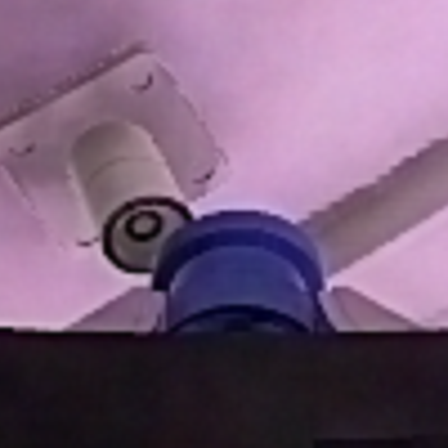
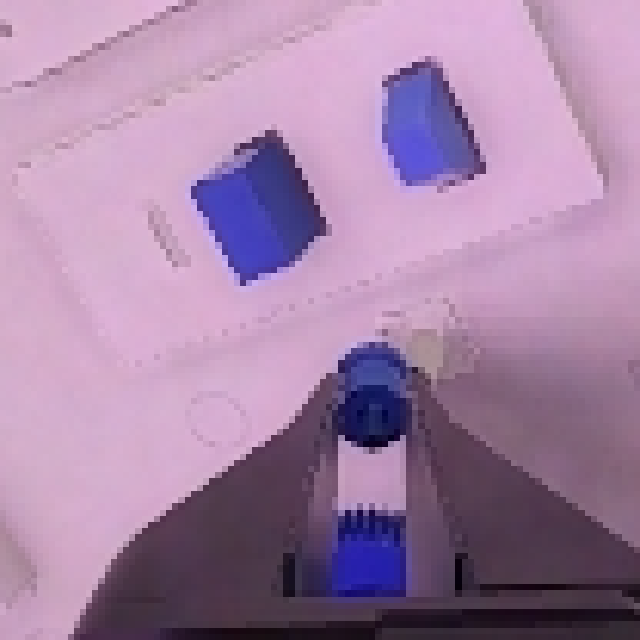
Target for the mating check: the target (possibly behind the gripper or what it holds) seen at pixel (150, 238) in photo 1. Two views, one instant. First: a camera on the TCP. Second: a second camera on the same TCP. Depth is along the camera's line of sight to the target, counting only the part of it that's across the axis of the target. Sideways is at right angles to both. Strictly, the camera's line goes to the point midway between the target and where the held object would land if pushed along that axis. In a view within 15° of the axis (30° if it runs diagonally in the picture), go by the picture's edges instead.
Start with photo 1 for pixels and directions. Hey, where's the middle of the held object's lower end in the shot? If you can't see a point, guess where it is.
(237,274)
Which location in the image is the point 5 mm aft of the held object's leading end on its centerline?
(237,305)
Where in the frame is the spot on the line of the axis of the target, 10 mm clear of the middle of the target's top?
(178,297)
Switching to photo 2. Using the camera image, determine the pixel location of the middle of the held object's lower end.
(372,374)
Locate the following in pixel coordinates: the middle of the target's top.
(409,384)
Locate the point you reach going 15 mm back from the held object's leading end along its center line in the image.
(372,419)
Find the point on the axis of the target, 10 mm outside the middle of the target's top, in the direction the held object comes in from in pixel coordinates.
(397,413)
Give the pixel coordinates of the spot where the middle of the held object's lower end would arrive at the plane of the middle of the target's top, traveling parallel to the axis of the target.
(376,365)
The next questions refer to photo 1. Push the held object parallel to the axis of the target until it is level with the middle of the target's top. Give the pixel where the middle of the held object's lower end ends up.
(228,257)
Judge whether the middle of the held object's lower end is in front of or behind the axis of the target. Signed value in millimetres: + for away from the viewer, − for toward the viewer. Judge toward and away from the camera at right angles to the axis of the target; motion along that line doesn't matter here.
5.5
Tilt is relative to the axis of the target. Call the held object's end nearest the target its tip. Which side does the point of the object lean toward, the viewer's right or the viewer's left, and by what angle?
The viewer's right, 15°
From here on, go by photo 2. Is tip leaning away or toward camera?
away
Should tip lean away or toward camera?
toward
